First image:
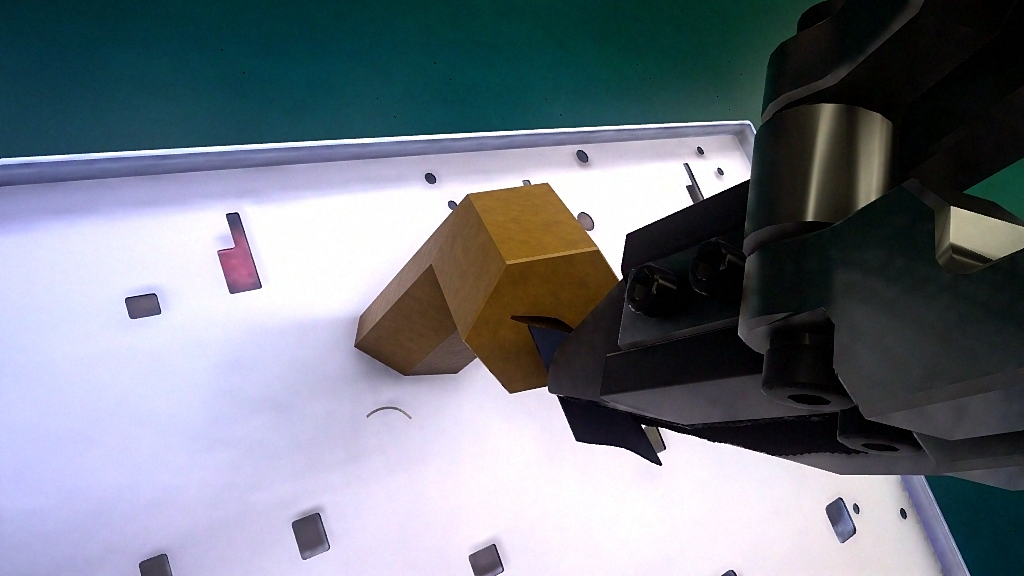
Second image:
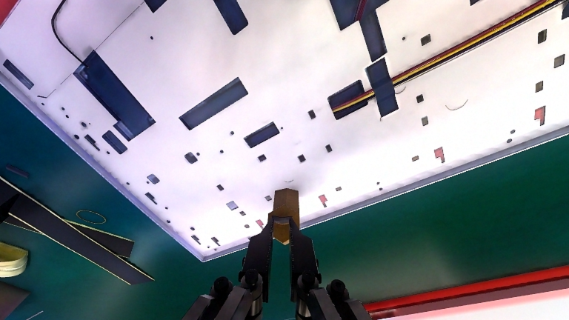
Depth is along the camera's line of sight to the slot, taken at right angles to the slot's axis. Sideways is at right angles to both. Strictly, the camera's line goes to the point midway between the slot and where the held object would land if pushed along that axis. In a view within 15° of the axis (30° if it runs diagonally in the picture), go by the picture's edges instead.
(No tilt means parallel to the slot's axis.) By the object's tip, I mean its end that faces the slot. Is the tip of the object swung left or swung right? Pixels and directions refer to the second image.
It's swung left.
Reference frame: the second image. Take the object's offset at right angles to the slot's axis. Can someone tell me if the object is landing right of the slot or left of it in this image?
It's landing left of it.
